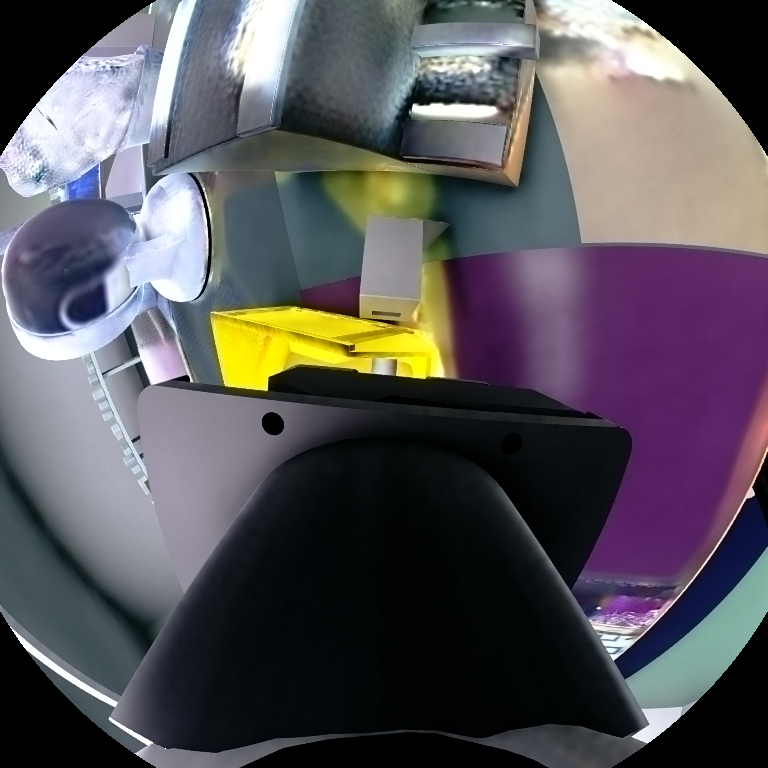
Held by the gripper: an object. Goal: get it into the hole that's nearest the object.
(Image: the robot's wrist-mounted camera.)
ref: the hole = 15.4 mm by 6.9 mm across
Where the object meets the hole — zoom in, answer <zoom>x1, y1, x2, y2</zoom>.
<zoom>350, 300, 450, 400</zoom>
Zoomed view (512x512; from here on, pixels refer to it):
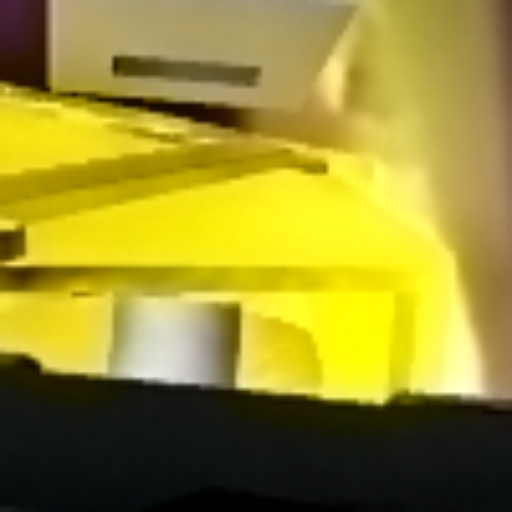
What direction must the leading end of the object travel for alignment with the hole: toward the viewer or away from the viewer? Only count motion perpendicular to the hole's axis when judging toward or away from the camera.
Toward
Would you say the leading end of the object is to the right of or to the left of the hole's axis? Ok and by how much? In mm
Right, 1 mm
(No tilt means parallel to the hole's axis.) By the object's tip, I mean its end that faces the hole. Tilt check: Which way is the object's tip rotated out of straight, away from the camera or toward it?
The tip is rotated 7° away from the camera.
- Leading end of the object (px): (178, 305)
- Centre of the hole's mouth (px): (188, 71)
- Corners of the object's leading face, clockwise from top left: (113, 293), (243, 304), (241, 317), (115, 306)
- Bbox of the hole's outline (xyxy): [110, 54, 268, 87]
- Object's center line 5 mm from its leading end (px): (174, 353)
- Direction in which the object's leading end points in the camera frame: [0.08, -0.97, 0.21]
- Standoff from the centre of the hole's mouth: 23 mm
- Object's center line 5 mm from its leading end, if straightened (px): (175, 354)
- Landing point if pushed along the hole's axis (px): (192, 83)
